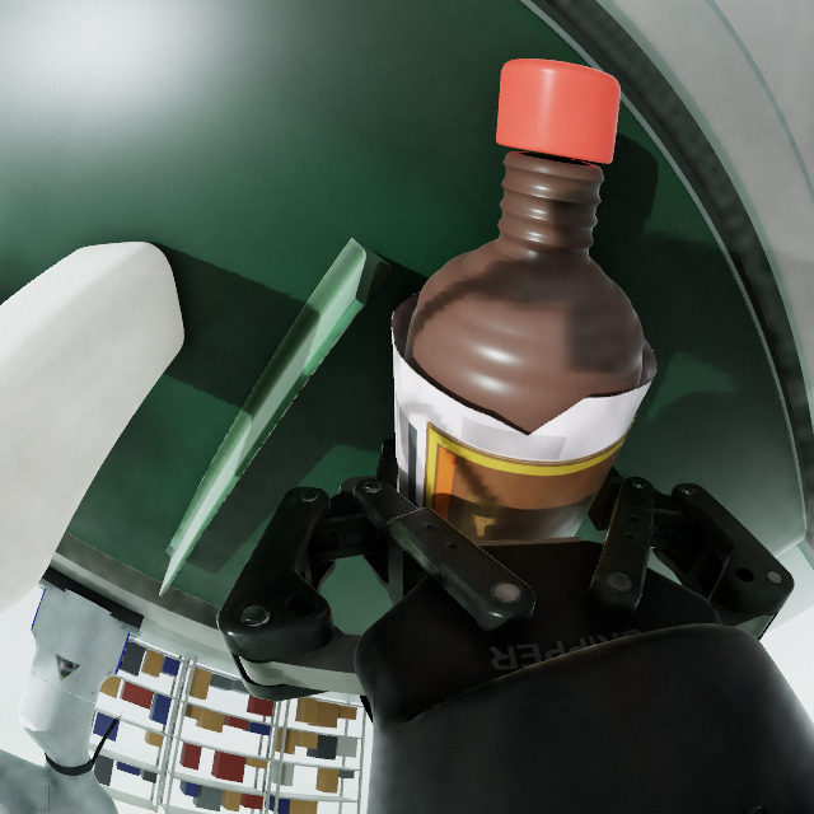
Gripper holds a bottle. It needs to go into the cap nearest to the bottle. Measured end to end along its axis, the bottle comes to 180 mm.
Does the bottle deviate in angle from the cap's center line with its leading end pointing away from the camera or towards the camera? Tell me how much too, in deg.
0°

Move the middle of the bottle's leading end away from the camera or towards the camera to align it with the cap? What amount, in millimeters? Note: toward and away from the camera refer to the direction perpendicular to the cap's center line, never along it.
Unclear from this view: probably between 16 mm towards and 11 mm away. A closer look or another angle would help.

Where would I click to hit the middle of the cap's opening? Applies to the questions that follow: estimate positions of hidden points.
(554, 151)

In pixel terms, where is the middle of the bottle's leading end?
(555, 158)

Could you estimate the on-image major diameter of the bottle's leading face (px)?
100

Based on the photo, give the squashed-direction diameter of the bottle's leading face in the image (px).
6

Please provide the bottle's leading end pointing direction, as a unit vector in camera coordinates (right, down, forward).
[0.00, -0.76, -0.65]

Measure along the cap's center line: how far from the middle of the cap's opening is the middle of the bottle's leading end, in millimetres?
2 mm

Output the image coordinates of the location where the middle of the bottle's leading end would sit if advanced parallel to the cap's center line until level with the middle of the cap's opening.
(555, 151)
